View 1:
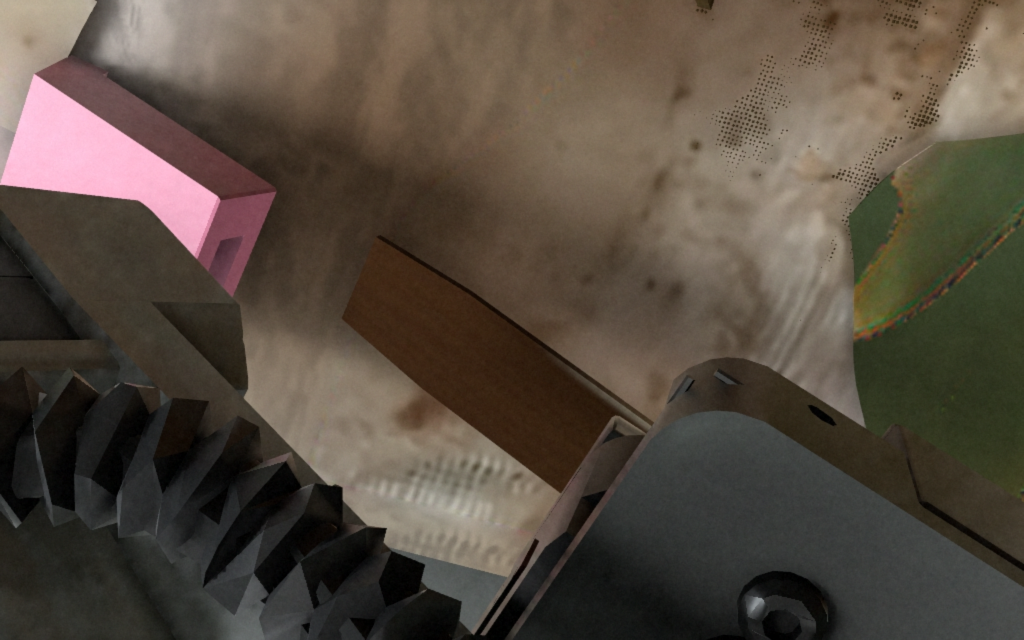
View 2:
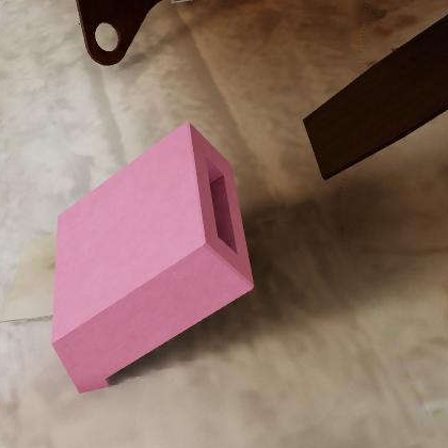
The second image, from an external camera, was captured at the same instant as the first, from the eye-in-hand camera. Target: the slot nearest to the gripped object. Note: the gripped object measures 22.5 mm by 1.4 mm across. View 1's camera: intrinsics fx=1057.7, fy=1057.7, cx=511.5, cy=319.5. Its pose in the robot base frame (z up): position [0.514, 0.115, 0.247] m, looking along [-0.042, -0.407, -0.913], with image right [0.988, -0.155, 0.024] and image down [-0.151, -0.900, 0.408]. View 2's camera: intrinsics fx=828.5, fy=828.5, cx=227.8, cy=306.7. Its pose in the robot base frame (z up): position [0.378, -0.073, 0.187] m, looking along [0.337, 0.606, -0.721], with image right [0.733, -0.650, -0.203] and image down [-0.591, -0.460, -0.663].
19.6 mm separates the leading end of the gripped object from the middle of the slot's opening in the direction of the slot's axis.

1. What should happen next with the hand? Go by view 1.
Tilt the gripped object's tail end 3° toward the top of the picture, pivoting on its leading end. Twist it 10° clockwise, as seen from its tail end. Move the gripped object 19.5 mm toward the bottom of the picture and 4.4 mm toward the viewer. Then push it straight in.

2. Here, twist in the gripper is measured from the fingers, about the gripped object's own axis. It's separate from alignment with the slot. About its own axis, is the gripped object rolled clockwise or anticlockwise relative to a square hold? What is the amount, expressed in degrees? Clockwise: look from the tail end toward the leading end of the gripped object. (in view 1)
12° anticlockwise
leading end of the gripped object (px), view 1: (360, 277)
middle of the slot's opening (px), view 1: (205, 303)
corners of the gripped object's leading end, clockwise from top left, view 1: (376, 236), (380, 234), (345, 316), (341, 319)
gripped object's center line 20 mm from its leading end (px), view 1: (445, 340)
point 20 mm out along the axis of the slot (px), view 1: (291, 363)
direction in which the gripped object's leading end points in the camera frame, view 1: [-0.79, -0.57, 0.22]
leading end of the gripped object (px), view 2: (313, 149)
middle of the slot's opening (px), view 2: (220, 203)
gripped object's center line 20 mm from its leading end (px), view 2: (387, 100)
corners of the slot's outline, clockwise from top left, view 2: (205, 156), (223, 174), (237, 254), (217, 236)
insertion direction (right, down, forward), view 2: [-0.79, 0.48, 0.38]
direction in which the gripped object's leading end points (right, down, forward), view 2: [-0.78, 0.46, 0.42]
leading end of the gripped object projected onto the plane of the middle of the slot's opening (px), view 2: (246, 194)
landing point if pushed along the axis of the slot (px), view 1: (277, 222)
